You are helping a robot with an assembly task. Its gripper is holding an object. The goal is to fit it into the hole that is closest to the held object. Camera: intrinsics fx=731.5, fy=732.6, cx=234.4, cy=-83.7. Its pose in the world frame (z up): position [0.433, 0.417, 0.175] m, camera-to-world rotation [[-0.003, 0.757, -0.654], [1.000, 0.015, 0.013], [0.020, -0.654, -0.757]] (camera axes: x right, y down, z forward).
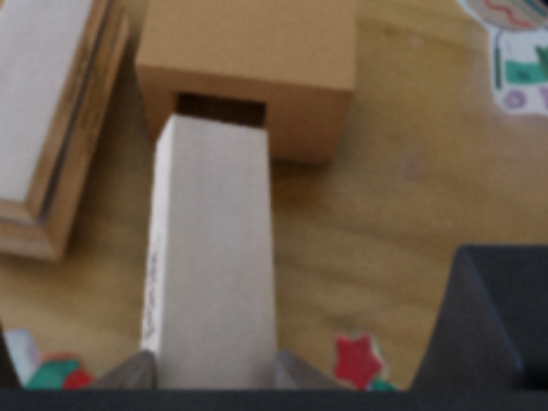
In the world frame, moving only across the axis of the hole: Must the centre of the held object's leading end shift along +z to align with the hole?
No
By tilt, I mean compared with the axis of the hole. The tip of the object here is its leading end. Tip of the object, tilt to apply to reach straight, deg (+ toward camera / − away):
6°
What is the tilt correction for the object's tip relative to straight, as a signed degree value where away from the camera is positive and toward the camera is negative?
-6°
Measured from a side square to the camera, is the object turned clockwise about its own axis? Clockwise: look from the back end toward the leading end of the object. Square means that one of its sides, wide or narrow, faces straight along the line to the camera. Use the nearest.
Yes
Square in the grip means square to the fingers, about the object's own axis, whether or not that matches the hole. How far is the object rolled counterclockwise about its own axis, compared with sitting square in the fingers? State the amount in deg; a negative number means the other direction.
-18
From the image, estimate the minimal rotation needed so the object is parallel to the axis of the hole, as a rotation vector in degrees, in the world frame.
[1, 6, -8]
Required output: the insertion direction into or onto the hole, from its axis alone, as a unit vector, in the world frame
[-0.99, 0.13, 0.00]
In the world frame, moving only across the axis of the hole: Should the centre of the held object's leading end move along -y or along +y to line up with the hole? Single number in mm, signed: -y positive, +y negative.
0.1
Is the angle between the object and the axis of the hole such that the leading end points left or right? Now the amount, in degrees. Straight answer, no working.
Left, 7°
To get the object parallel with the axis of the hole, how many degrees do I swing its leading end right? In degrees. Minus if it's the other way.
7
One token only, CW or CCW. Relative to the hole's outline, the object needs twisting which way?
CCW
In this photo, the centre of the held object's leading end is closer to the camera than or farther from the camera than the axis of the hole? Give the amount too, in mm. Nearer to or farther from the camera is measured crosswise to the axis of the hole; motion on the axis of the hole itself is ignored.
Closer, 14.1 mm
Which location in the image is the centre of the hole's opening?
[219, 109]
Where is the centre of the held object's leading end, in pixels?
[211, 135]
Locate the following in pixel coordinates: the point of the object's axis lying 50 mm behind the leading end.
[207, 363]
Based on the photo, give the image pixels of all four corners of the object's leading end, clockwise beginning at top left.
[172, 112], [268, 129], [248, 157], [156, 142]
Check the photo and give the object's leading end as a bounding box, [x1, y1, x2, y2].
[156, 112, 268, 157]
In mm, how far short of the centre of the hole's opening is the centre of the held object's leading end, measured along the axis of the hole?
13.9 mm
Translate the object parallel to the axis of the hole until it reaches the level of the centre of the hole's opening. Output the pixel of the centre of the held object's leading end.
[219, 85]
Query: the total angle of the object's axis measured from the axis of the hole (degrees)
9°
